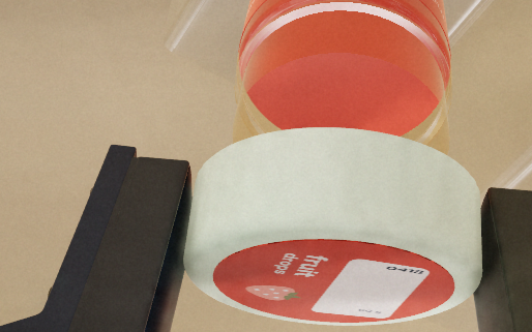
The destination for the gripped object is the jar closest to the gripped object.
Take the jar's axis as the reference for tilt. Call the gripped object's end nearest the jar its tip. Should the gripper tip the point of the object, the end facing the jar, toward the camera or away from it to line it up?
Away from it

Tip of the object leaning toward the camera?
Yes

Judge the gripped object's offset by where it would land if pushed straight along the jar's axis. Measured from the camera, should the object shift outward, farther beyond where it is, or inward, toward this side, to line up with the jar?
Outward

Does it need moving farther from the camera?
Yes.
